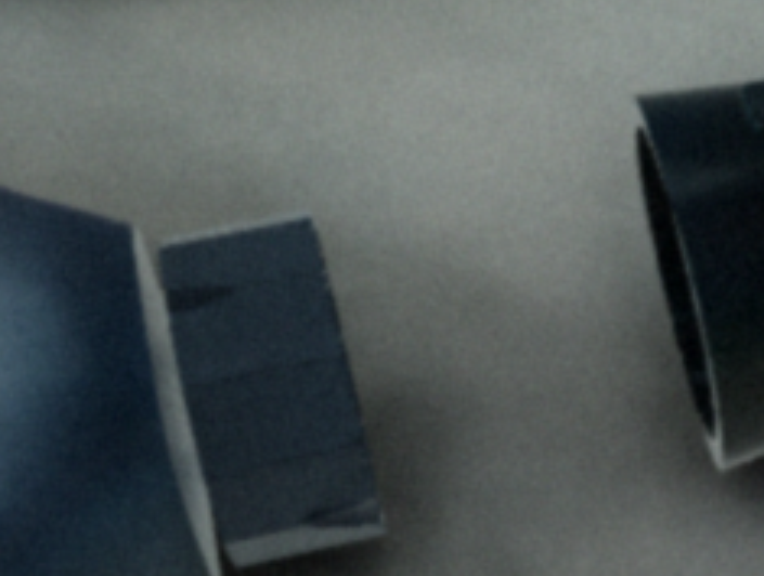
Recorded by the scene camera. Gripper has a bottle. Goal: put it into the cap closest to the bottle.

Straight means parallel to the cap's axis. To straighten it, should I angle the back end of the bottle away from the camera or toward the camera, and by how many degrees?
Away from the camera, 3 degrees

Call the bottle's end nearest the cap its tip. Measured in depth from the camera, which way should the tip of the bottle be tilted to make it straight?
Toward the camera

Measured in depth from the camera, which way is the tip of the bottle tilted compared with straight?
Away from the camera

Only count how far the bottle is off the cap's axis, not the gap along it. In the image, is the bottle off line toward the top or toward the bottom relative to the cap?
Toward the bottom

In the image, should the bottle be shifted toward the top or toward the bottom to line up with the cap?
Toward the top

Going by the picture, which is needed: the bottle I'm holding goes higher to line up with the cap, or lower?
higher

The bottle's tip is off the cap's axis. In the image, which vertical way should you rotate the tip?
Up

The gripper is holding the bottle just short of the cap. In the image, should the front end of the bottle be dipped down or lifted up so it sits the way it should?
up
